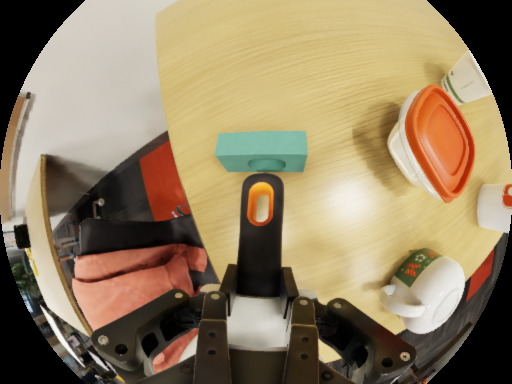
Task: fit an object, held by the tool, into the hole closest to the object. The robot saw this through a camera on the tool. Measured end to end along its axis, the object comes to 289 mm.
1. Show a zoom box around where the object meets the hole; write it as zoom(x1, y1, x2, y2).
zoom(150, 90, 380, 320)
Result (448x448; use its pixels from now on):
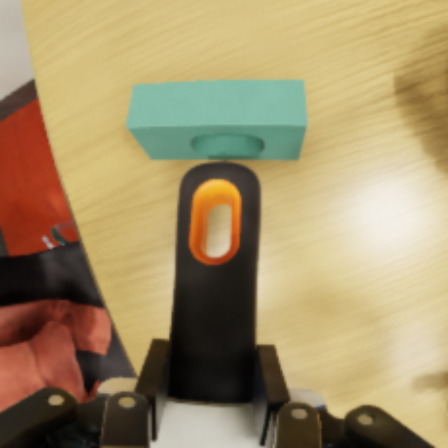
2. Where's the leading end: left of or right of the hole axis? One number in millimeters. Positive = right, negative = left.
-2.2
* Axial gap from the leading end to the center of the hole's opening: 16.2 mm
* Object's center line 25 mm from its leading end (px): (219, 219)
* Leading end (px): (221, 166)
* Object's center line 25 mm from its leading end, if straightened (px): (218, 219)
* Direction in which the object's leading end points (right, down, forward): [0.05, -0.95, 0.29]
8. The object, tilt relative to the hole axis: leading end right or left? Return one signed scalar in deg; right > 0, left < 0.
-1
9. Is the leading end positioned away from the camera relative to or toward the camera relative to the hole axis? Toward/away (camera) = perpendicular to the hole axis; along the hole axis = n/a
Toward
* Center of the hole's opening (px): (227, 145)
